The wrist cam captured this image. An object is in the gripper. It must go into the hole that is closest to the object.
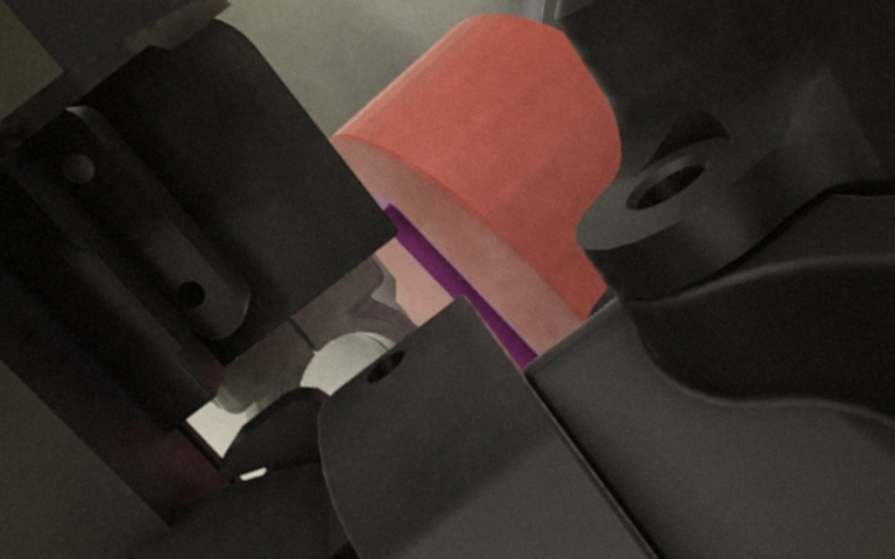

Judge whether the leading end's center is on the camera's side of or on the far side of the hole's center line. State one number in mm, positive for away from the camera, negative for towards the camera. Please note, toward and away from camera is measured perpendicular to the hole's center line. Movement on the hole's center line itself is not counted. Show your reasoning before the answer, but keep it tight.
Leading end at (418, 326), hole at (476, 307)
Gap along the axis ≈ 10.0 mm
Pushed straight in, it lands at (453, 291)
Its miss has a component of 5.1 px away from the camera
Scale that way ≈ 1.15 px/mm
Offset = 5.1 / 1.15 = 4.4 mm
Final answer: +4.4
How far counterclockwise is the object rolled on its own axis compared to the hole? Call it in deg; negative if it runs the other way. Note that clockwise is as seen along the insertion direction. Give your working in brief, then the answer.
Across its leading end, its midline runs from (345, 232) to (484, 412)
Matched to the hole, that would run from (336, 237) to (498, 413)
So it's rolled about 14° clockwise
Final answer: -14
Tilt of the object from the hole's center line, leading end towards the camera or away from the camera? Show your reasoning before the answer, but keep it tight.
Leading end at (418, 326)
10 mm back along its center line: (383, 360)
If it were straight, that would be at (382, 362)
The difference has a component of 0.9 px towards the camera
At about 0.55 px/mm, that's 0.9 / 0.55 = 1.6 mm
Its rear end leans asin(1.6 / 10) = 9° that way, so its leading end points away from the camera
Final answer: away
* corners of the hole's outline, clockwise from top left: (390, 200), (585, 405), (551, 400), (376, 219)
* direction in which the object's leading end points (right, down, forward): [0.66, -0.64, 0.39]
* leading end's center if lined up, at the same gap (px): (441, 343)
